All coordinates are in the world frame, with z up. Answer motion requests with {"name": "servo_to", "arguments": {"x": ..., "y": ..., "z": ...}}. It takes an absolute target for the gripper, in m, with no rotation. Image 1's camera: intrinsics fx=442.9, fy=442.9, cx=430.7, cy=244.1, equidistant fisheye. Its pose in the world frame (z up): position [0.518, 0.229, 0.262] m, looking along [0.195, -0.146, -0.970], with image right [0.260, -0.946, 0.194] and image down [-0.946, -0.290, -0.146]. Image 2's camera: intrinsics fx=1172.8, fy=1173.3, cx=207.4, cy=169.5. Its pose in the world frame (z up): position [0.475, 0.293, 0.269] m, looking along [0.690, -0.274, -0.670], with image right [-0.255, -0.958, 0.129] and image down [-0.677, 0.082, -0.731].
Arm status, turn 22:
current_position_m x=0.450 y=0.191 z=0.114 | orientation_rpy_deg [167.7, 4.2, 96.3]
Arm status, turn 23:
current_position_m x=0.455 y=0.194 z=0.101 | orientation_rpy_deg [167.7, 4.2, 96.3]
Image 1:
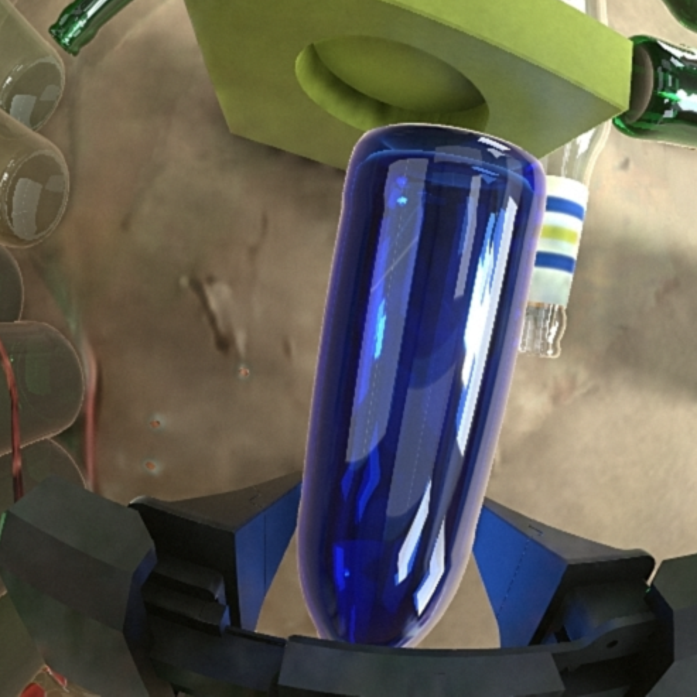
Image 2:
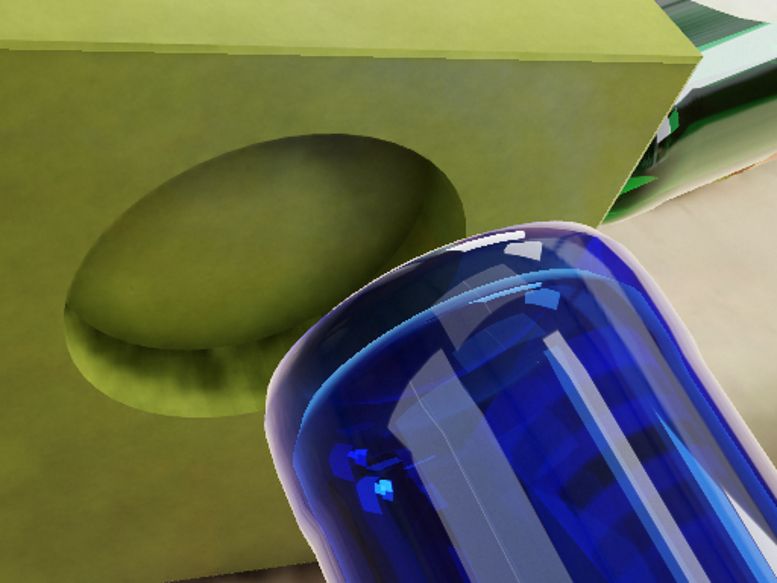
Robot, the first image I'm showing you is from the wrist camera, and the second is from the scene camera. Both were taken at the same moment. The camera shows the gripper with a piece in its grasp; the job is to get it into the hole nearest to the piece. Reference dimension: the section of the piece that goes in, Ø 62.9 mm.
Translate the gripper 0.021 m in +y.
{"name": "servo_to", "arguments": {"x": 0.455, "y": 0.215, "z": 0.101}}
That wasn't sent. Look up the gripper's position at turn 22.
x=0.450 y=0.191 z=0.114
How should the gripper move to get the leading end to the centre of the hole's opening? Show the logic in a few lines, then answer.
Now at x=0.455 y=0.194 z=0.101
Move by x=0.010 y=0.024 z=0.000
x: 0.455 + 0.010 = 0.465
y: 0.194 + 0.024 = 0.218
z: 0.101 + 0.000 = 0.101
Answer: {"name": "servo_to", "arguments": {"x": 0.465, "y": 0.218, "z": 0.101}}
